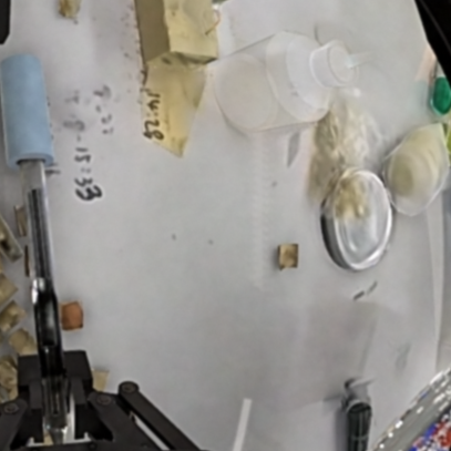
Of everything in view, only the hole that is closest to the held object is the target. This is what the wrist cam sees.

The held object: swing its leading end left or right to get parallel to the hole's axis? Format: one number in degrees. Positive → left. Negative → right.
0

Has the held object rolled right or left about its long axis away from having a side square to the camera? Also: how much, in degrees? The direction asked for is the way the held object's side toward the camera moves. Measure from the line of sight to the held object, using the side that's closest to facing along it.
left, 1°

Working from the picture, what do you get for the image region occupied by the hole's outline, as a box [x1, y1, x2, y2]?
[17, 158, 43, 164]

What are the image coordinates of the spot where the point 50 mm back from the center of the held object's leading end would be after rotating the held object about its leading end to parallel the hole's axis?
(42, 278)

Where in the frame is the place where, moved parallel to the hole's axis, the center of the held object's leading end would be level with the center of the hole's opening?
(30, 159)

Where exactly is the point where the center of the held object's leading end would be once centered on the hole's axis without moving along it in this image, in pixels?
(30, 163)
